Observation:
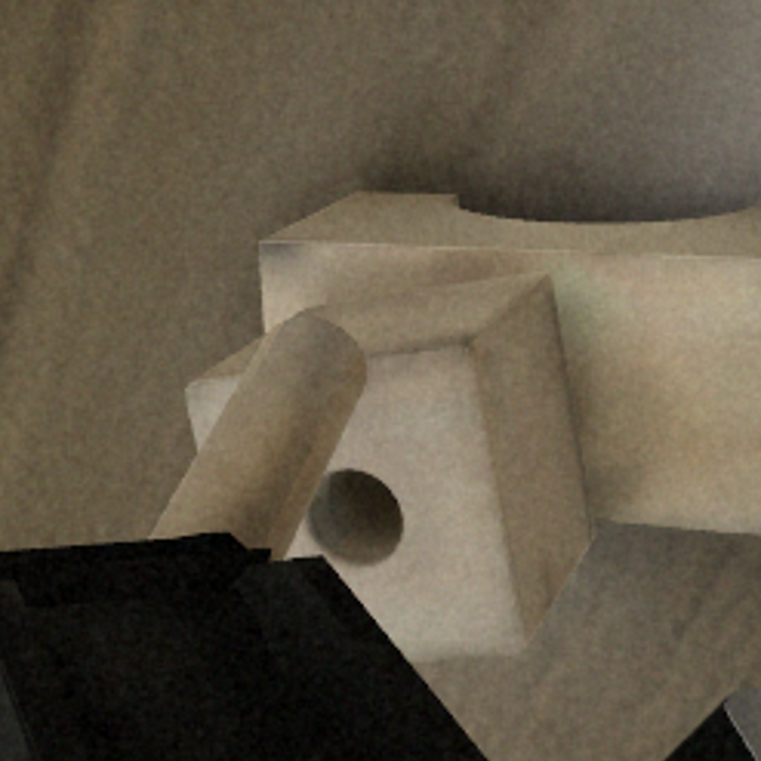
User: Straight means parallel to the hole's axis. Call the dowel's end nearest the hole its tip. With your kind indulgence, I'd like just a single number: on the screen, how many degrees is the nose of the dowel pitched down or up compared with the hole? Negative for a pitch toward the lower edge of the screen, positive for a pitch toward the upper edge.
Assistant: +16.2°

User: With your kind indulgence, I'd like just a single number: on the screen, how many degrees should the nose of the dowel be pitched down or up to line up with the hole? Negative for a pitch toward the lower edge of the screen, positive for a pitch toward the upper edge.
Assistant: -16.2°

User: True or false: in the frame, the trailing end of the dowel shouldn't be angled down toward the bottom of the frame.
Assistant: True

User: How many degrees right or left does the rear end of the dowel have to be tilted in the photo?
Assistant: 4.8° left.

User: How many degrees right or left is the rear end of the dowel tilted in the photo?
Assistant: 4.8° right.

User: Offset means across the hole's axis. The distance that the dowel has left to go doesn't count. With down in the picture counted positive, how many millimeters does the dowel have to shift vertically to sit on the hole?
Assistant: 18 mm

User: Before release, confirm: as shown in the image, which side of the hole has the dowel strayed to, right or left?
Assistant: Right

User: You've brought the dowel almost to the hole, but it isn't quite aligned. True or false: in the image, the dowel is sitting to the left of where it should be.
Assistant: False

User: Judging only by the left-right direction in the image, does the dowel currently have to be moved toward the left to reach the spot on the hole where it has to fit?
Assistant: Yes
